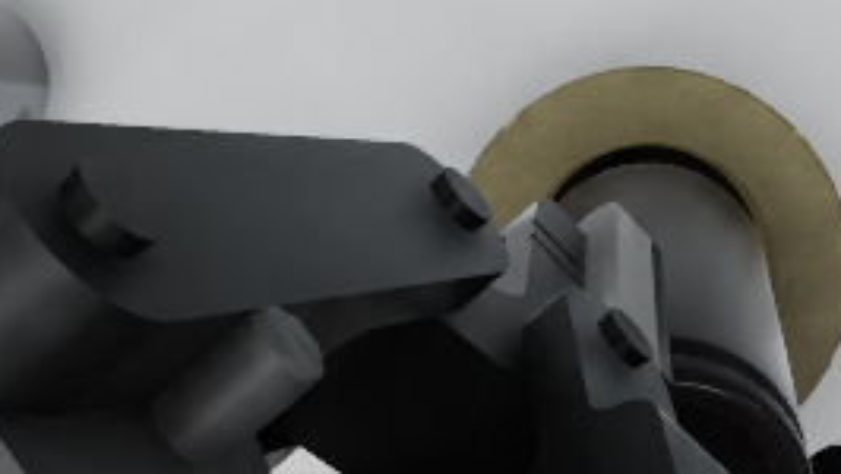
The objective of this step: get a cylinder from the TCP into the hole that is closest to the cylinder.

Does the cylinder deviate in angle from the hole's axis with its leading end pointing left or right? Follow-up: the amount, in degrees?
Hard to tell from this view: somewhere between 12° left and 43° right. I'd look again from closer, or from another side.

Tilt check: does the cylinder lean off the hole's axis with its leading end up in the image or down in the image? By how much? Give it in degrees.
Hard to tell from this view: probably between 25° up and 30° down. I'd look again from closer, or from another side.

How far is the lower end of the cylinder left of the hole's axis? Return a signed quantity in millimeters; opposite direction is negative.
0

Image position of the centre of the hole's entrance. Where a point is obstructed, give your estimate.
(649, 270)

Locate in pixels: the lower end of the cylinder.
(647, 272)

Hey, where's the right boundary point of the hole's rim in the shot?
(776, 270)

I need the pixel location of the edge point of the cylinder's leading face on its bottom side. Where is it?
(646, 380)

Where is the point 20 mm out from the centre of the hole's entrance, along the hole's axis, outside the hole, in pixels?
(650, 280)

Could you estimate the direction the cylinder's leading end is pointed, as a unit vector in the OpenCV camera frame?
[-0.06, -0.26, 0.96]

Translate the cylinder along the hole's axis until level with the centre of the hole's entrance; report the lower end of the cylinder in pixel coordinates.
(647, 270)

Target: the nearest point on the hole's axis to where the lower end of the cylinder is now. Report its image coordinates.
(649, 272)
